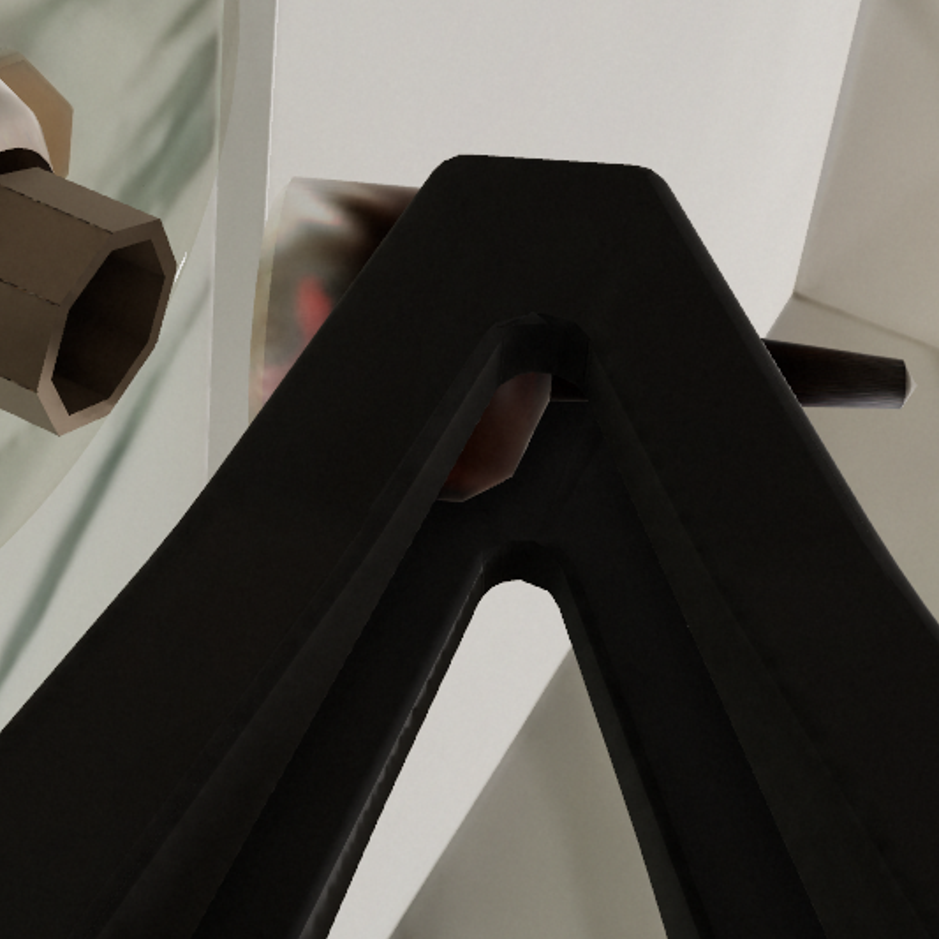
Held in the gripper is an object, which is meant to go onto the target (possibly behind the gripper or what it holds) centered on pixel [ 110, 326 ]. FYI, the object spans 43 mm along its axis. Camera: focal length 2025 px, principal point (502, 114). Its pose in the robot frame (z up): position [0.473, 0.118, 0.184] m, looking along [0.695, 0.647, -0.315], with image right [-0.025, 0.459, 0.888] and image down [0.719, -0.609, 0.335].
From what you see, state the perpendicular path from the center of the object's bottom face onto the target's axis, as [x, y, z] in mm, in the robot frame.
[2.0, -3.5, 0.0]
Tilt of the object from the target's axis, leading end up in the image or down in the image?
down
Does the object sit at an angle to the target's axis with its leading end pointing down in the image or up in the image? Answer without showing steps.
down
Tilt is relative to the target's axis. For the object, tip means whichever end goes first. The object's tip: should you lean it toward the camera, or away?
away
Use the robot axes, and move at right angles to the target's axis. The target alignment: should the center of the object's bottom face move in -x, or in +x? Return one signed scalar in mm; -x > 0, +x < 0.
-2.0
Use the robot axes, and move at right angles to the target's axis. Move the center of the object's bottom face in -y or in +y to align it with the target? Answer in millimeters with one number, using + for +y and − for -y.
-3.5
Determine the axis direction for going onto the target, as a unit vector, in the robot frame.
[0.00, 0.00, -1.00]
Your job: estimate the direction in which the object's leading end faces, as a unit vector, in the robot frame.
[-0.03, -0.40, -0.92]
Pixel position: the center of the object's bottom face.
(264, 327)
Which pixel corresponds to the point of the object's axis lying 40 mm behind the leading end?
(867, 380)
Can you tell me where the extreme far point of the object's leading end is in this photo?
(279, 349)
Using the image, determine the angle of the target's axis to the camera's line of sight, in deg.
64 degrees
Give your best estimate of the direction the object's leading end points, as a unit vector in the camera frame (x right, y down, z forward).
[-1.00, -0.09, 0.01]
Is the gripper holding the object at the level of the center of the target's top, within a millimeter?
no
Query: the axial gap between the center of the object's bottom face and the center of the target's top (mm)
10.1 mm
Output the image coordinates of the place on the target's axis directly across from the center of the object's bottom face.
(237, 383)
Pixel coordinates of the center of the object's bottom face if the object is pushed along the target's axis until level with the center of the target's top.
(137, 272)
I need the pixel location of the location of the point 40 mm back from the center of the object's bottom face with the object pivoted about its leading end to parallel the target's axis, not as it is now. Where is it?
(832, 572)
